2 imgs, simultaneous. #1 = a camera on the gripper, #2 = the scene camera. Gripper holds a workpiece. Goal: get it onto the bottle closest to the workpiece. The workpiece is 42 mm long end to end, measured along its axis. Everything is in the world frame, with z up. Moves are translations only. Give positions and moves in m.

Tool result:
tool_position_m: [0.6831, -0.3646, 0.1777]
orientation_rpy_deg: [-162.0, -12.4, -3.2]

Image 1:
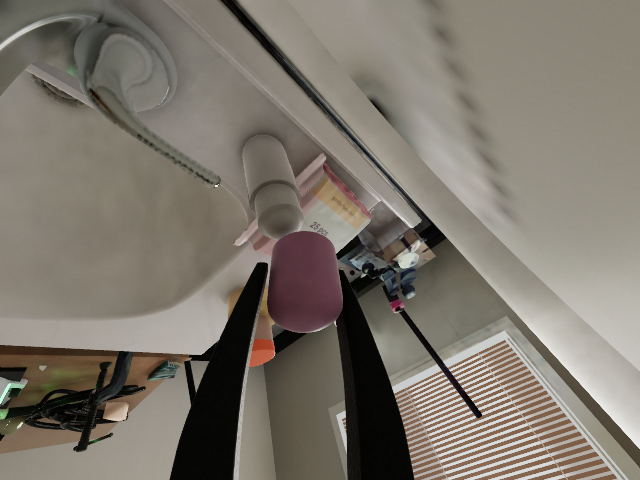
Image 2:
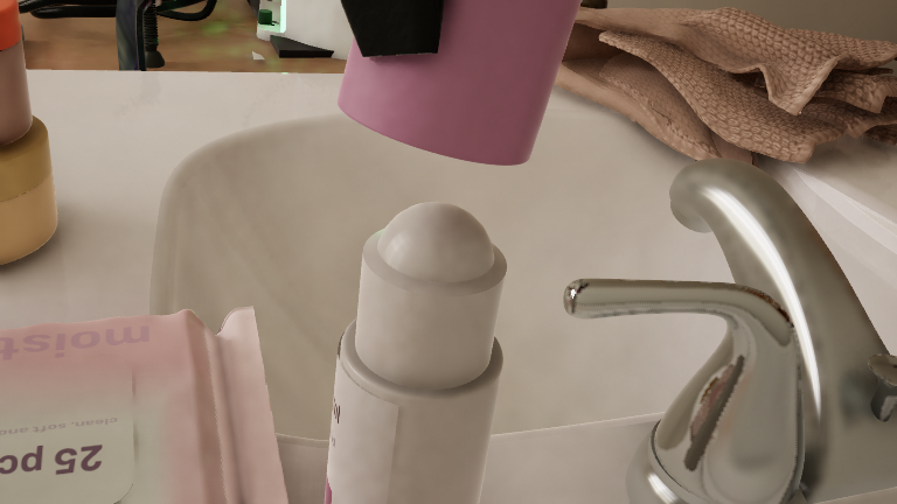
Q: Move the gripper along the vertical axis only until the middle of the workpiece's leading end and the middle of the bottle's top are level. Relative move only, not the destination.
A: [0.0000, 0.0000, -0.0198]
